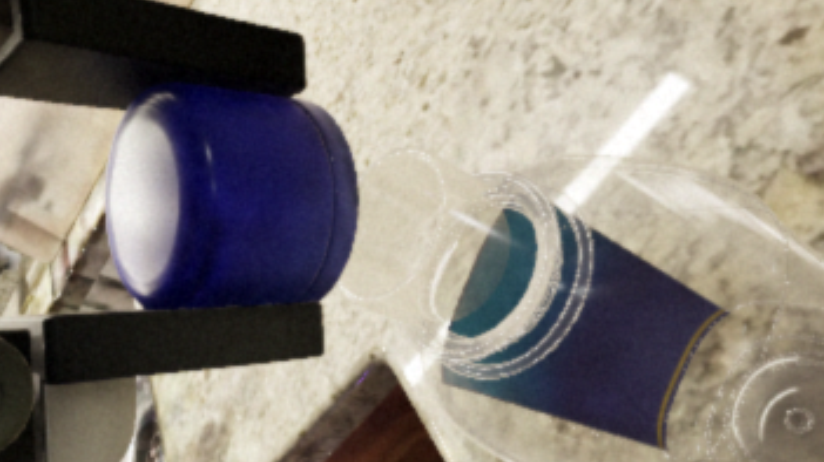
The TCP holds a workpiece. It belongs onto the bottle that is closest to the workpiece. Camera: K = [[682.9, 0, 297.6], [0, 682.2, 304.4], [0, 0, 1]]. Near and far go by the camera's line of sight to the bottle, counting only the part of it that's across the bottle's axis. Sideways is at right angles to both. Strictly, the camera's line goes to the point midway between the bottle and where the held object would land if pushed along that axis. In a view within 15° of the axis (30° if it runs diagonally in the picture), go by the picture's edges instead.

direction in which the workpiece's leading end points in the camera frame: [0.79, -0.06, 0.61]

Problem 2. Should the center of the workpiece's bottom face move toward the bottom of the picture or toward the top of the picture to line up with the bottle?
up
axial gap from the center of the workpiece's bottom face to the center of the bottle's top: 12.7 mm
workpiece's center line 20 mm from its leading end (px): [166, 202]

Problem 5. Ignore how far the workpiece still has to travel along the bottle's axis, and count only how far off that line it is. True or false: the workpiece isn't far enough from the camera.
False

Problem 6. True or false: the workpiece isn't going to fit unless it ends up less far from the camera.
True
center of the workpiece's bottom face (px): [289, 207]

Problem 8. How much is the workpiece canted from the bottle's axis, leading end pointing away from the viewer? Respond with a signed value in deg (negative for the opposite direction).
8

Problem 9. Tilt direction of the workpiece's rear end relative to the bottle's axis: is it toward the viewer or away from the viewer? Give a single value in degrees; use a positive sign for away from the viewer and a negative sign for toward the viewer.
-8
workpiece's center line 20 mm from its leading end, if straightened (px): [169, 153]
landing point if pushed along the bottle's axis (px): [352, 235]
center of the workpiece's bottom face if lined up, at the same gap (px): [319, 195]
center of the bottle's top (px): [384, 225]

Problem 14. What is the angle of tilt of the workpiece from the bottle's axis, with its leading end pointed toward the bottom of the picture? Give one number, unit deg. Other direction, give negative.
-17

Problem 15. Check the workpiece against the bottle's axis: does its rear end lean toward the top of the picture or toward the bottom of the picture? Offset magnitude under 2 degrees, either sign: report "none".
down
